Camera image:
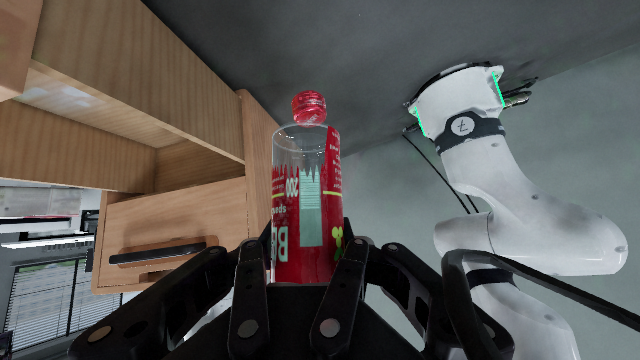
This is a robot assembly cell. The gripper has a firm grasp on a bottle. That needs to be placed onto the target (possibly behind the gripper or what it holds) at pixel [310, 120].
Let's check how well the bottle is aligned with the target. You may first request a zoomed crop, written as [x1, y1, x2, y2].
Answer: [210, 80, 370, 240]
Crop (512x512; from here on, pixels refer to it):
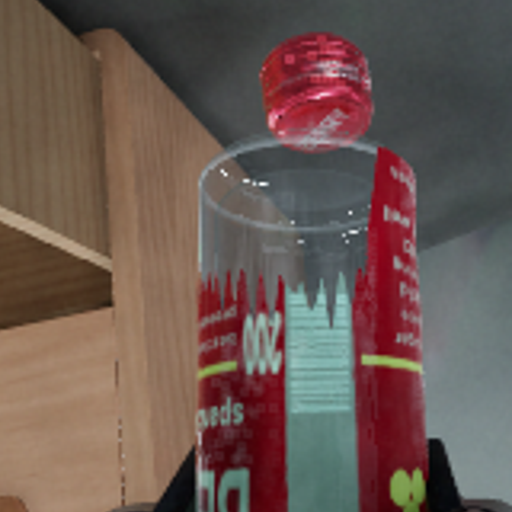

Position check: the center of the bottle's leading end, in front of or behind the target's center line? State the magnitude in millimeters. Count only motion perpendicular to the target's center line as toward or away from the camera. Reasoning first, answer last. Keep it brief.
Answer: Leading end at [307, 175], target at [322, 130]
Gap along the axis ≈ 11.1 mm
Pushed straight on, it lands at [301, 137]
Its miss has a component of 3.3 px away from the viewer
Scale that way ≈ 2.03 px/mm
Offset = 3.3 / 2.03 = 1.6 mm
Final answer: 1.6 mm behind

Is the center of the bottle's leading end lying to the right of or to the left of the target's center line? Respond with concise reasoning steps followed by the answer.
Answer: Leading end at [307, 175], target at [322, 130]
Gap along the axis ≈ 11.1 mm
Pushed straight on, it lands at [301, 137]
Its miss has a component of 21.5 px to the left
Scale that way ≈ 3.87 px/mm
Offset = 21.5 / 3.87 = 5.6 mm
Final answer: left

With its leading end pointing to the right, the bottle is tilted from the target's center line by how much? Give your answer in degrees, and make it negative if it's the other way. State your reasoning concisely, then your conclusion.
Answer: Leading end at [307, 175]
50 mm back along its center line: [310, 369]
If it were straight, that would be at [334, 367]
The difference has a component of 23.4 px to the left
At about 4.22 px/mm, that's 23.4 / 4.22 = 5.5 mm
Its tail end leans asin(5.5 / 50) = 6° that way, so its leading end points to the right
Final answer: 6

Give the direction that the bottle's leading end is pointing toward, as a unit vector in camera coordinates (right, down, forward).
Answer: [-0.03, -0.97, 0.23]

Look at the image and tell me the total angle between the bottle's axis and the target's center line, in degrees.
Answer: 6
